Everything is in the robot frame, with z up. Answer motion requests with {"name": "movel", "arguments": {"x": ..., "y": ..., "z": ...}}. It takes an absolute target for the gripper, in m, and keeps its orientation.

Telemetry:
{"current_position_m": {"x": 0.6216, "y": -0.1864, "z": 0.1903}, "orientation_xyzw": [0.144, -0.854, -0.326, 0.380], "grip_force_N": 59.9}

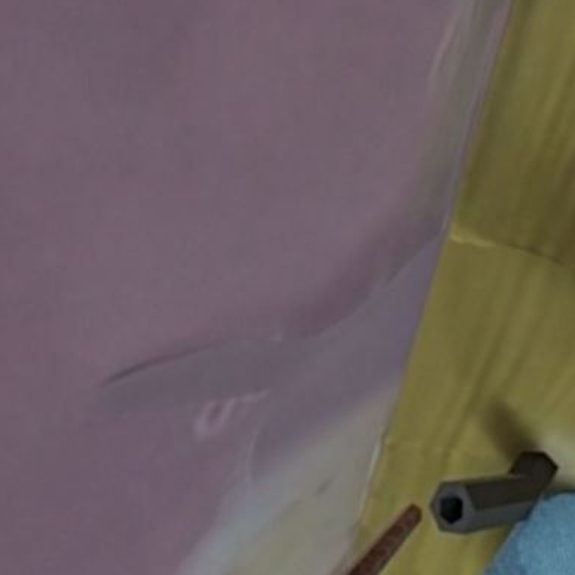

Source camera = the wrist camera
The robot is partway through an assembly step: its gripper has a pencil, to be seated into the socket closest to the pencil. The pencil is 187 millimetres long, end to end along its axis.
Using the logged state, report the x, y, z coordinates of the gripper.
{"x": 0.6216, "y": -0.1864, "z": 0.1903}
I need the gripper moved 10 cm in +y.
{"name": "movel", "arguments": {"x": 0.6216, "y": -0.0864, "z": 0.1903}}
